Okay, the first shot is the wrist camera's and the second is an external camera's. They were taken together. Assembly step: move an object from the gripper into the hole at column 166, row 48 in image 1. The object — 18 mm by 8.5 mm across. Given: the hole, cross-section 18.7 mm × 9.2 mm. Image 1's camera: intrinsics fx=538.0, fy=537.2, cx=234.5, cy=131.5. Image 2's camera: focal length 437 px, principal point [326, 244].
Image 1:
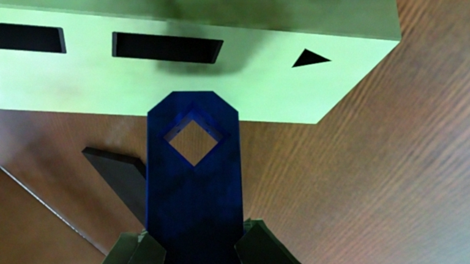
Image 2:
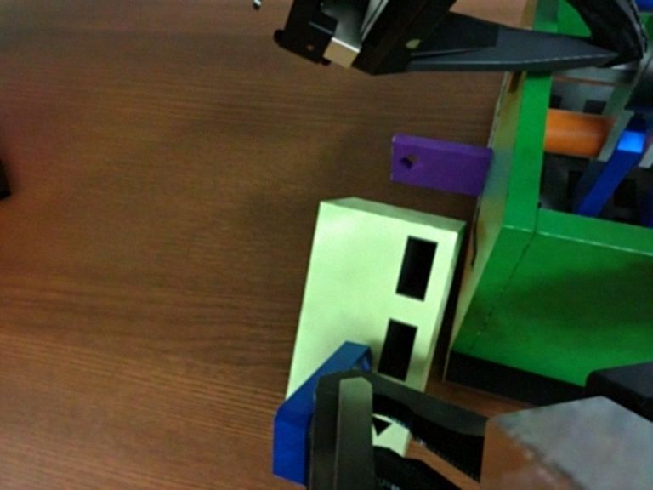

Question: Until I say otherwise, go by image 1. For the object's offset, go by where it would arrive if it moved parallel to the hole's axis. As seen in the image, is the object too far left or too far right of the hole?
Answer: Too far right
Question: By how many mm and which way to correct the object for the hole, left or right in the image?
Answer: 5 mm left
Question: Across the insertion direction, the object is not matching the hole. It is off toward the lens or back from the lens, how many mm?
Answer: Back from the lens, 11 mm.
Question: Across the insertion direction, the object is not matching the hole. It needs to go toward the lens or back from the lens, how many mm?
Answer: Toward the lens, 11 mm.
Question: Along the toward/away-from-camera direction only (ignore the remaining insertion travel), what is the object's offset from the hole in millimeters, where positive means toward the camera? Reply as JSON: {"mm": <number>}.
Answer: {"mm": -11}
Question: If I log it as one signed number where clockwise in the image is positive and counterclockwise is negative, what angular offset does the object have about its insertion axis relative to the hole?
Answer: -8°
